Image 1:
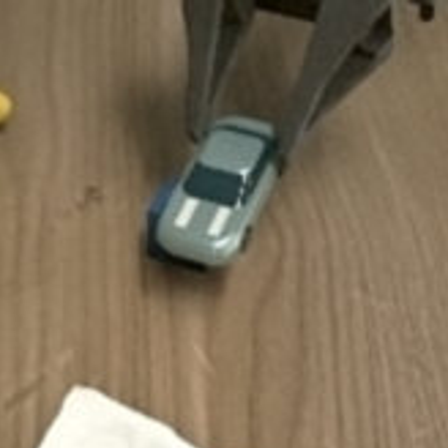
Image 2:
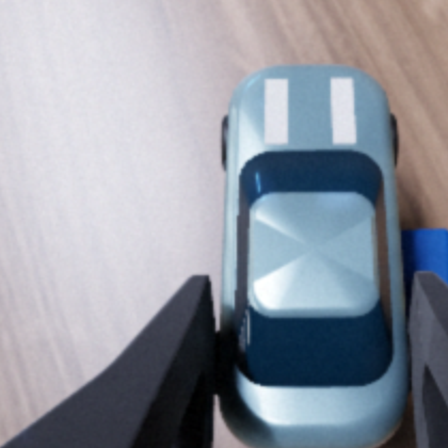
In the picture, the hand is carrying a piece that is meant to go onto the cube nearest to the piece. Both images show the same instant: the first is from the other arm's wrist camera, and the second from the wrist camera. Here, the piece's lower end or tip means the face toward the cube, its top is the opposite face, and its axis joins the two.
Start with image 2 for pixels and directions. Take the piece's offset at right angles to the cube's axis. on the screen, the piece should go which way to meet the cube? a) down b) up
a

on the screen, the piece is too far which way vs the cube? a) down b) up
b

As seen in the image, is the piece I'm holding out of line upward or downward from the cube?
upward

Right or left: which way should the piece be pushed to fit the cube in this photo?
It should be pushed to the right.

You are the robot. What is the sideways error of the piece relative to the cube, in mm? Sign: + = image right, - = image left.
-15.5 mm

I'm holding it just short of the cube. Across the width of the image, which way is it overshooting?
To the left.

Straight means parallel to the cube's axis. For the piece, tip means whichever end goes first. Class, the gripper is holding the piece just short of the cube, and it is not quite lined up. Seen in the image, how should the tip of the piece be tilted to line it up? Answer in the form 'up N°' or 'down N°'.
up 13°

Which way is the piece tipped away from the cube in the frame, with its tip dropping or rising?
dropping
